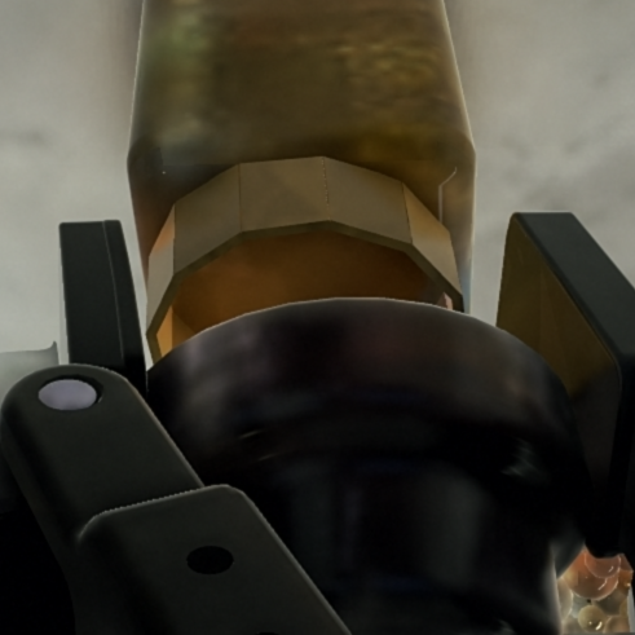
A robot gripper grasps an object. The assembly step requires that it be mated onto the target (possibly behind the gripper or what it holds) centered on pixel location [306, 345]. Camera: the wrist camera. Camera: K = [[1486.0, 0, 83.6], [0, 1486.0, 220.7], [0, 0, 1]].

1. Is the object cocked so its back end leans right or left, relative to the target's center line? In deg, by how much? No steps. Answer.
right, 1°
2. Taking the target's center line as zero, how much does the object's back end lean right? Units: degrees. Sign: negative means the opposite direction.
1
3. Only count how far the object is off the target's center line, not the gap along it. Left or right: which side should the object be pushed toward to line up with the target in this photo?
left
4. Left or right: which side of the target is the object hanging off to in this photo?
right
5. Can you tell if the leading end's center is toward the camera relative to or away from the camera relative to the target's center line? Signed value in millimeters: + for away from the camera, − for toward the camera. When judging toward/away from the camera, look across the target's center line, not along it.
-11.2
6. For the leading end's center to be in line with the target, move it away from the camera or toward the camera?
away
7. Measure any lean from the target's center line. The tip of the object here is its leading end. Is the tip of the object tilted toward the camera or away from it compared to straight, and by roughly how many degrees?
Toward the camera, 7°
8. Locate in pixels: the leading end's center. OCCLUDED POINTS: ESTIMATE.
(337, 423)
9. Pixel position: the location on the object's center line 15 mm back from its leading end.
(351, 548)
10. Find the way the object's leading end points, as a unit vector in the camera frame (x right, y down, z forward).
[0.03, -0.71, 0.70]
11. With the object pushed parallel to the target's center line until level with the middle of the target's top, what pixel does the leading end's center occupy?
(322, 274)
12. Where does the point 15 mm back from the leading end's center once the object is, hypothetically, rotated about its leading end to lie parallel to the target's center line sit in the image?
(348, 536)
